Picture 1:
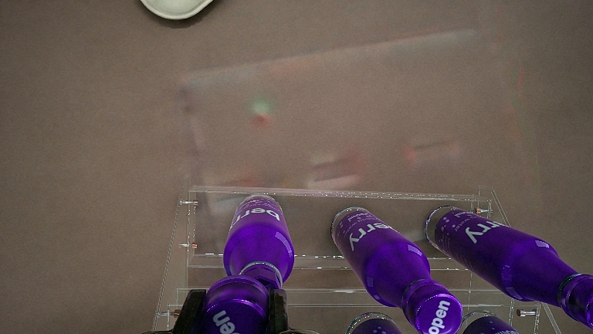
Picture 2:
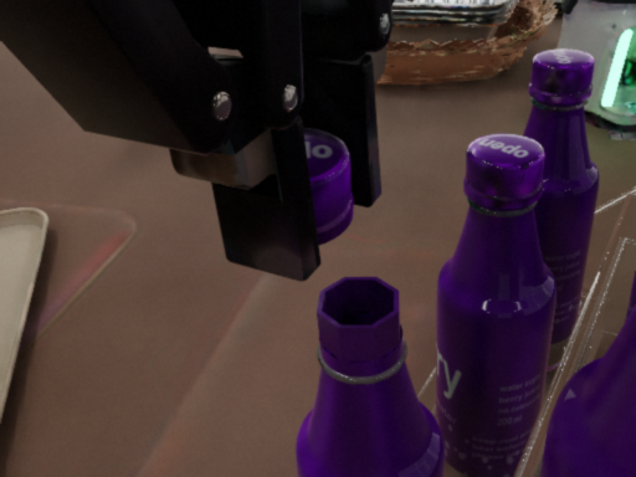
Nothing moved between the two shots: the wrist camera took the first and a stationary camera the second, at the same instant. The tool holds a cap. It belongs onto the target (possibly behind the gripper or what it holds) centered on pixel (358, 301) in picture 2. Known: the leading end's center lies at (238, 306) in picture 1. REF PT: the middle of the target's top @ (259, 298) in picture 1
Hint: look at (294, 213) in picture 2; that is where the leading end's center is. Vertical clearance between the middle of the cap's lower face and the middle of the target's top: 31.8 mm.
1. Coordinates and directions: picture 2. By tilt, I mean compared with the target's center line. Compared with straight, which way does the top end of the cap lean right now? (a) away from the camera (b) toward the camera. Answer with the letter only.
b
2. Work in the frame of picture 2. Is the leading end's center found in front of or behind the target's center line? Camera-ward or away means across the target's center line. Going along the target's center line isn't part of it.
In front
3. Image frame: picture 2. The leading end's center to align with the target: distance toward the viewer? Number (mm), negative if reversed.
-2
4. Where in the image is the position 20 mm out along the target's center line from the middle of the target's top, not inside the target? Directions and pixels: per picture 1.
(259, 317)
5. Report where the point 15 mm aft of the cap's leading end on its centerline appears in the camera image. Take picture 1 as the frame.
(234, 327)
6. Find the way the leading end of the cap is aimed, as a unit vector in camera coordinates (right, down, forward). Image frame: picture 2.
[0.04, 0.79, 0.61]
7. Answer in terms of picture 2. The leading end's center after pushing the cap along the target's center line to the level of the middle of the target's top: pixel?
(307, 311)
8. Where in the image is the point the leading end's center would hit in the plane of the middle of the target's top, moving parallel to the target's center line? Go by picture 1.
(241, 277)
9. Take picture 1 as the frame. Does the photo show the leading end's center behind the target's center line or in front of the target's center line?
In front
